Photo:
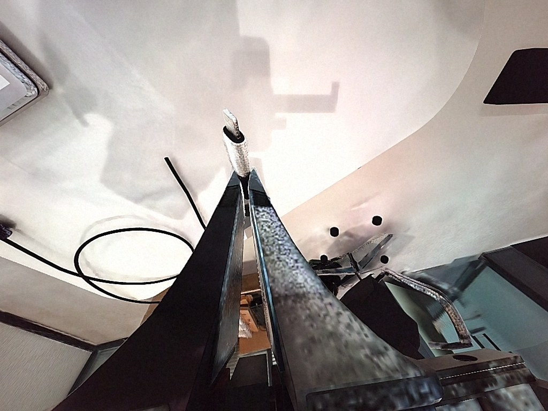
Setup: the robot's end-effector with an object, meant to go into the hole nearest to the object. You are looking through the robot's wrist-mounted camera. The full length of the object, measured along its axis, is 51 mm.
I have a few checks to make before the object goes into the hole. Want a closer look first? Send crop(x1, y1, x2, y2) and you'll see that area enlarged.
crop(200, 160, 300, 260)
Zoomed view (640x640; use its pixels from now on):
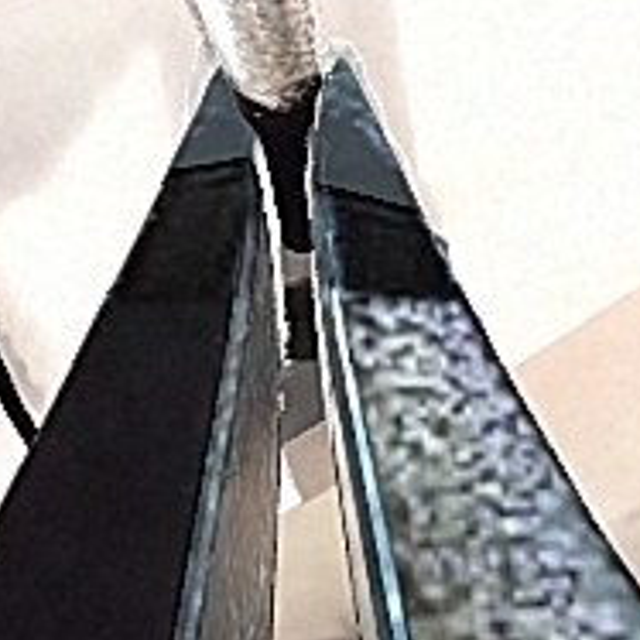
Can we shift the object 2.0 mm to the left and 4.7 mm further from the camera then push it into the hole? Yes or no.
Yes. It's already straight, so go ahead.
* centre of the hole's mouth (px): [302, 317]
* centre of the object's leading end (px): [303, 232]
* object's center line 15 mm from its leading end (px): [282, 138]
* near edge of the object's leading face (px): [309, 254]
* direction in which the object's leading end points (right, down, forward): [-0.03, 0.43, 0.90]
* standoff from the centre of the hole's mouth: 27.9 mm
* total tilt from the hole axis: 1°
